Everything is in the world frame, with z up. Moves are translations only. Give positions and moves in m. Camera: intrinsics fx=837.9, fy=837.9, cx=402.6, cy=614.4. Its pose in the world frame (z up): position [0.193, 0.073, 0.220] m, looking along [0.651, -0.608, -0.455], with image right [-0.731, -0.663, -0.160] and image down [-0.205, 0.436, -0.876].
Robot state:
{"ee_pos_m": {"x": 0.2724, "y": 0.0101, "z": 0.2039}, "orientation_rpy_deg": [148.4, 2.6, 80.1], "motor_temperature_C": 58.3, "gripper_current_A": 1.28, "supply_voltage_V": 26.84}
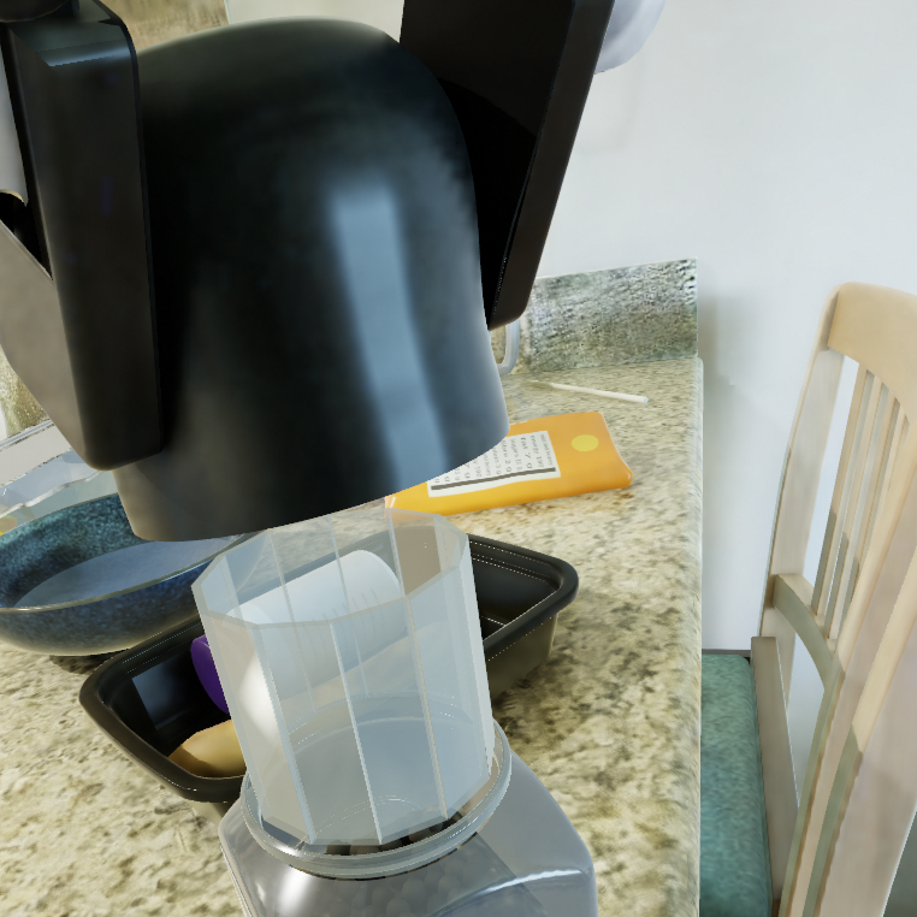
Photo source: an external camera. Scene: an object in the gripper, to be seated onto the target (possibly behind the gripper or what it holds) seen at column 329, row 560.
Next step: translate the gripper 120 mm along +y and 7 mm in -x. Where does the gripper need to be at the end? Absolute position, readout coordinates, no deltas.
{"x": 0.2654, "y": 0.1301, "z": 0.2039}
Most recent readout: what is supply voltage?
26.84 V
